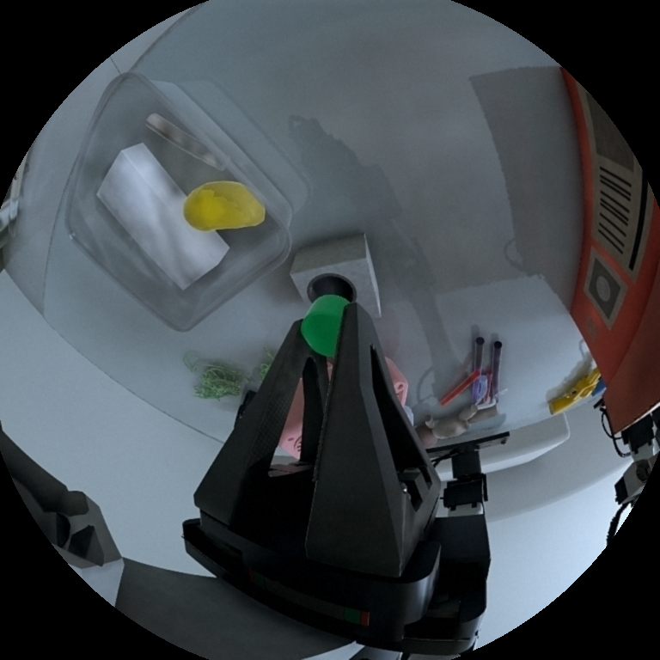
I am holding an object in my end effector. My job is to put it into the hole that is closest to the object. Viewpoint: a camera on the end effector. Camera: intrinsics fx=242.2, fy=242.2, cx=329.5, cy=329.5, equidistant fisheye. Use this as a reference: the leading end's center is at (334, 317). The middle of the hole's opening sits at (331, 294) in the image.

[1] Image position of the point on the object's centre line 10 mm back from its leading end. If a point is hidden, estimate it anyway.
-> (328, 332)
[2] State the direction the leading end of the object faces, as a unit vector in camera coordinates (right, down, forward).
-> [0.26, -0.61, 0.75]
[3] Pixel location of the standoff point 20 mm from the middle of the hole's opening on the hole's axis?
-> (328, 322)
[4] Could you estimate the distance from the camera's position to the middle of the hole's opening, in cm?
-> 12.7 cm
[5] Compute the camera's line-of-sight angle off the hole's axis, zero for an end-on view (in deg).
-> 41.1 deg
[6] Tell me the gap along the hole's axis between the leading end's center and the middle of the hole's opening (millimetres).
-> 28 mm
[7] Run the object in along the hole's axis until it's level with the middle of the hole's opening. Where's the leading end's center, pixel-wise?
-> (338, 276)
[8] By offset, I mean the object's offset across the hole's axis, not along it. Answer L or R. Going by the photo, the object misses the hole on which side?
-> R
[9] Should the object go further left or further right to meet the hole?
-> left
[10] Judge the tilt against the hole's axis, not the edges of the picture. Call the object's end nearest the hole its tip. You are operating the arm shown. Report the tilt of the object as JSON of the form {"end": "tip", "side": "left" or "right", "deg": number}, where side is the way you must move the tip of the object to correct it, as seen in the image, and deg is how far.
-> {"end": "tip", "side": "left", "deg": 11.6}
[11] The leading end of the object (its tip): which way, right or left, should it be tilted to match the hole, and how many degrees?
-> Left, 11.6°
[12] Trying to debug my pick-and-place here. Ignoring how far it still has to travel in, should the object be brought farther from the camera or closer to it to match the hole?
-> Farther
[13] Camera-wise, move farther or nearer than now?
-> Farther
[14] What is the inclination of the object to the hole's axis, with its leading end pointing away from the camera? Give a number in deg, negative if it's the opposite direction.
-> 9.6
